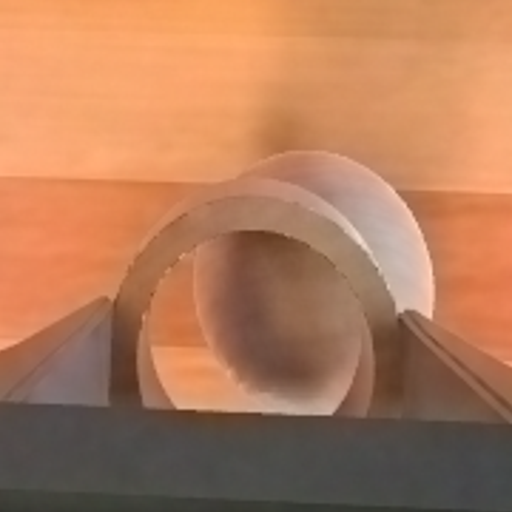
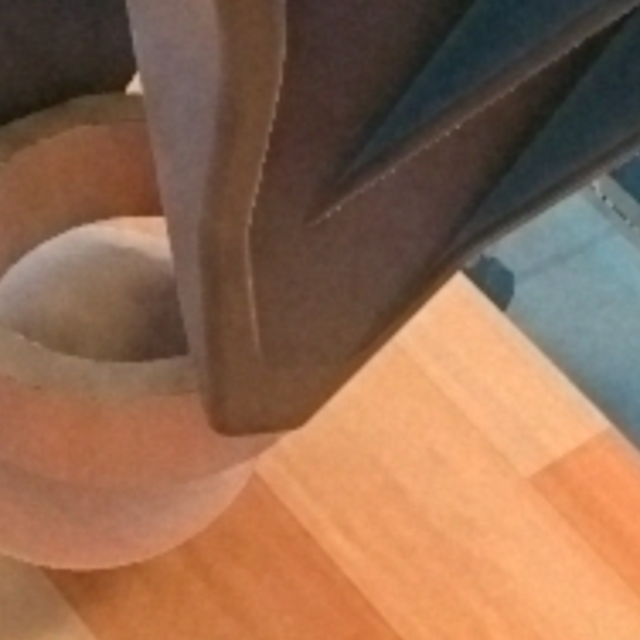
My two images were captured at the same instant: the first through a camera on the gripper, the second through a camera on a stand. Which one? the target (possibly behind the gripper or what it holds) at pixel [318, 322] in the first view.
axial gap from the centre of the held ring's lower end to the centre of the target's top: 3.1 mm
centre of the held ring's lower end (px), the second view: [143, 327]
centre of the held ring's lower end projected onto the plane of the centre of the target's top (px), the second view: [143, 345]
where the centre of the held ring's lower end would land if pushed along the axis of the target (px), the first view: [254, 317]
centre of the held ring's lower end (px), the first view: [254, 325]
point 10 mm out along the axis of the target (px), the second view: [95, 226]
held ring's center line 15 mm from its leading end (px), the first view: [255, 359]
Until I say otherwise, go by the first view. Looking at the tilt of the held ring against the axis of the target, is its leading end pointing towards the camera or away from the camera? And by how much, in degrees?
away, 3.8 degrees
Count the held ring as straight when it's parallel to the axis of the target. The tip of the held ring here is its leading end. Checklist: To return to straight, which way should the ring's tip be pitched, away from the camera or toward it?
The tip should be pitched 3.8° toward the camera.
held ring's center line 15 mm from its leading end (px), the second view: [137, 236]
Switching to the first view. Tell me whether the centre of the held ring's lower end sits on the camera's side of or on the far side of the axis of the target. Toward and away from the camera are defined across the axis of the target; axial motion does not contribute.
camera's side
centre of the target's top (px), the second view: [95, 287]
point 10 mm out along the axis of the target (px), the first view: [322, 348]
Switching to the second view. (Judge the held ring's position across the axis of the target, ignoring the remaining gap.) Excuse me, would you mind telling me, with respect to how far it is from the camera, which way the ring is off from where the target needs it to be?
Too near the camera
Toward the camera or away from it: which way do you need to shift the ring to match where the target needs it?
Away
